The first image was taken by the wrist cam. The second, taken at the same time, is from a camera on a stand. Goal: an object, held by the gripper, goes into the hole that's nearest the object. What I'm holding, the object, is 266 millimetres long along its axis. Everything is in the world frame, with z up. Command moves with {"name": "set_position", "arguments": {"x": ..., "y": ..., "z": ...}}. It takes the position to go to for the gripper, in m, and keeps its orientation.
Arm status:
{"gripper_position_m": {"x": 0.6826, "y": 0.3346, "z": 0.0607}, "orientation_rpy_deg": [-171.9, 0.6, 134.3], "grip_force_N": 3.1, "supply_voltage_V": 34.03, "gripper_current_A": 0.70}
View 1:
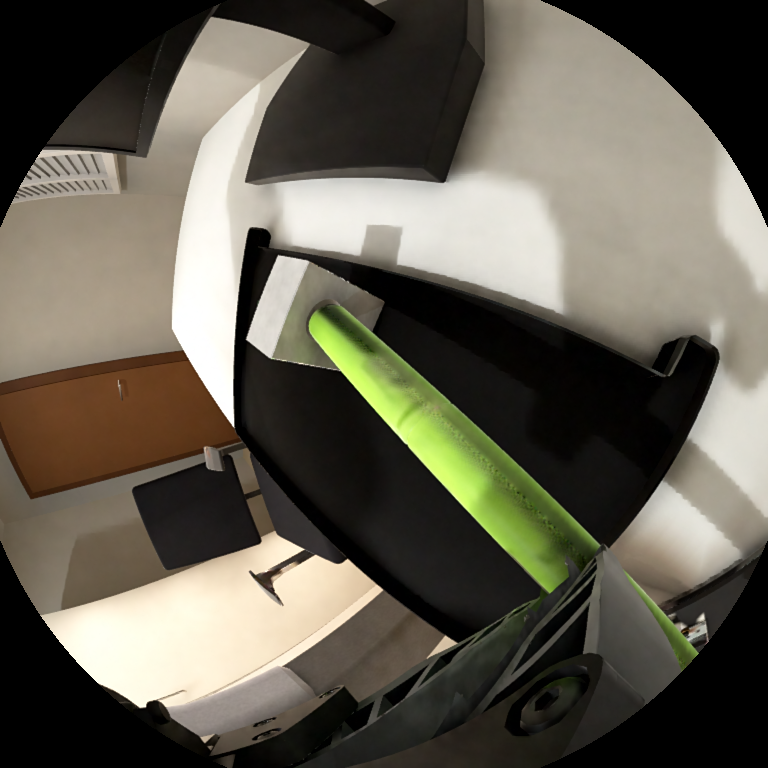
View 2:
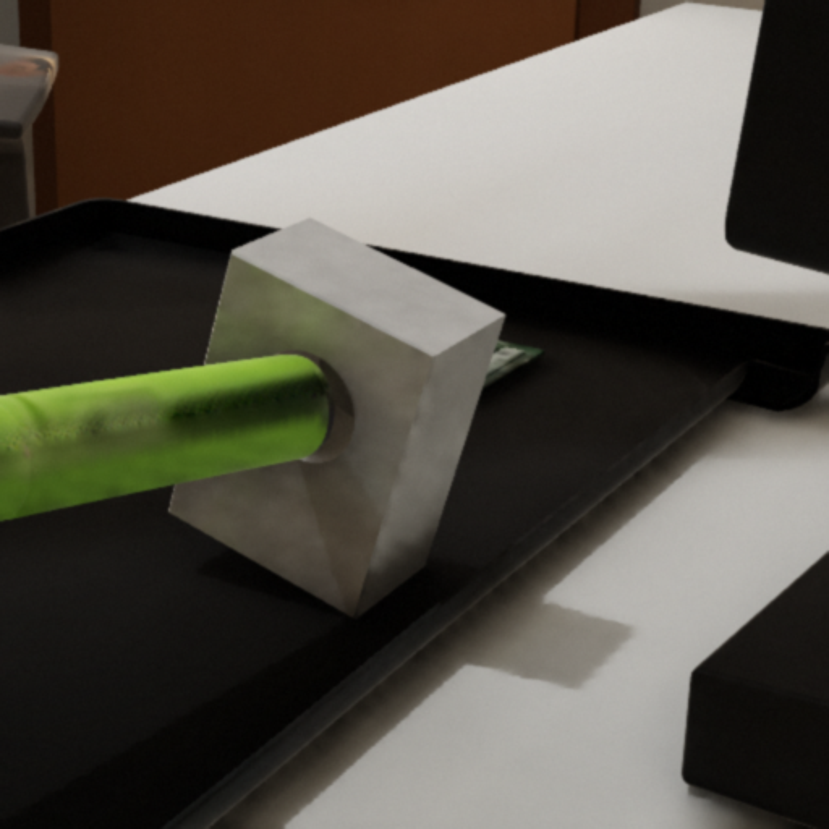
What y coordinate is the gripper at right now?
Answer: 0.3346
